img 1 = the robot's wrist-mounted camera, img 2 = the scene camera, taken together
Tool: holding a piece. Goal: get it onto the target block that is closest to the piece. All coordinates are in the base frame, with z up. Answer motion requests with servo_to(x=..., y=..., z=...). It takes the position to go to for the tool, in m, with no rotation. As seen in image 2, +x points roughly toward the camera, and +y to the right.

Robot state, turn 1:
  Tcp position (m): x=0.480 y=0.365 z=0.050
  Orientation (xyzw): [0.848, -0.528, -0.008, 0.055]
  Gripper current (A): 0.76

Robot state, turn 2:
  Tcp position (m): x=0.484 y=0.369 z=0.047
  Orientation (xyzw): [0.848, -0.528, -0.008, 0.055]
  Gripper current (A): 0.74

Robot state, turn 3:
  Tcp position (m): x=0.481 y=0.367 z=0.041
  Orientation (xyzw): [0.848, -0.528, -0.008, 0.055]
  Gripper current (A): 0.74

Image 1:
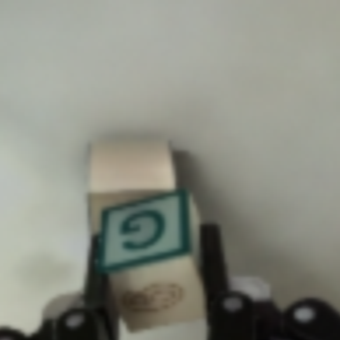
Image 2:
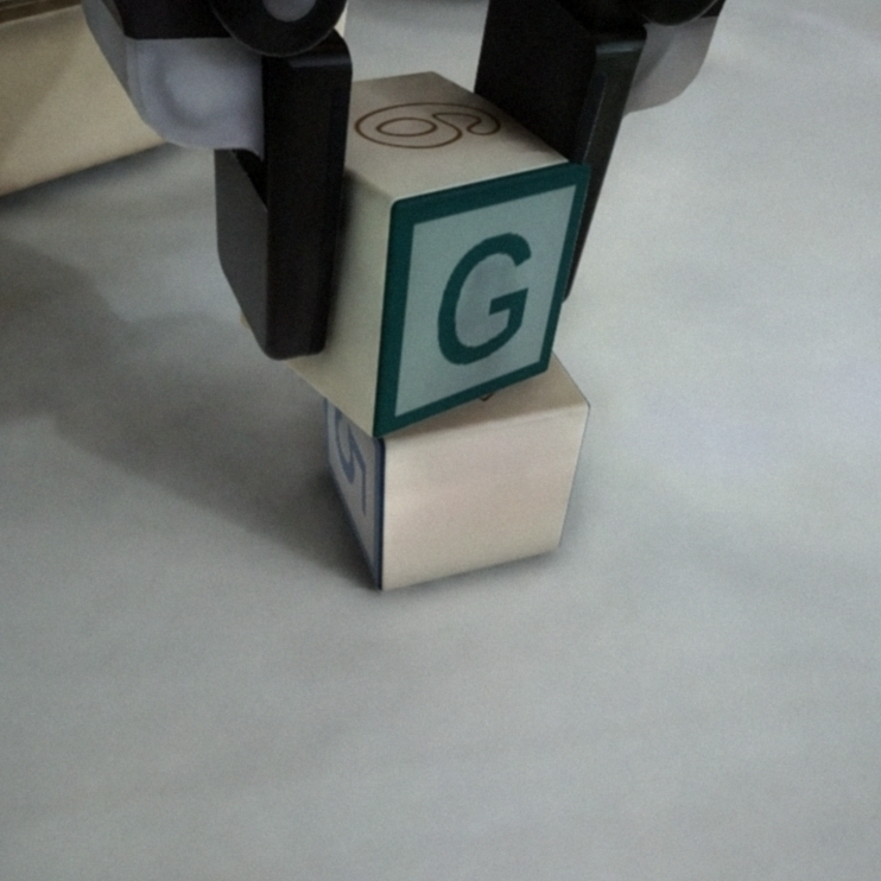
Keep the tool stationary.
servo_to(x=0.481, y=0.367, z=0.041)

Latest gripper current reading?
0.74 A
